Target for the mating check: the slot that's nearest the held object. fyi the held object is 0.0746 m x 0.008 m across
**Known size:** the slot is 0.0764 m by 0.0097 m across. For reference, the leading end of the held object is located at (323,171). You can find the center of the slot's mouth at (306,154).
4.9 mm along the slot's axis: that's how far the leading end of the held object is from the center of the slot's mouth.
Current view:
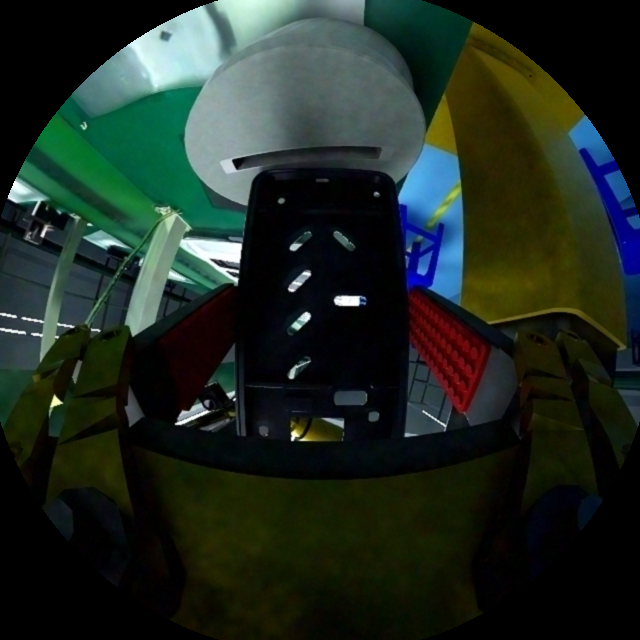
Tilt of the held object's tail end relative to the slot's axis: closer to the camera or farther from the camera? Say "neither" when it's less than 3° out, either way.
neither
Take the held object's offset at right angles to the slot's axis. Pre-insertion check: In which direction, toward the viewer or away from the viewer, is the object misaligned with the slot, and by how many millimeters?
Away from the viewer, 10 mm
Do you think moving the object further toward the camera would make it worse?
No
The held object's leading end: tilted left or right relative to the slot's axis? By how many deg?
Right, 5°
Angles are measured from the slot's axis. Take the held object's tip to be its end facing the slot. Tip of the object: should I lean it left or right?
Left.
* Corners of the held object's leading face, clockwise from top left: (260,169), (387,171), (383,180), (263,178)
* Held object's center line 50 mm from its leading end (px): (323,255)
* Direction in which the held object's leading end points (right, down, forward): [0.01, -1.00, 0.10]
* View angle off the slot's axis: 44°
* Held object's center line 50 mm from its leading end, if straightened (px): (332,256)
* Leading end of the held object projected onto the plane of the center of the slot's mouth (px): (323,165)
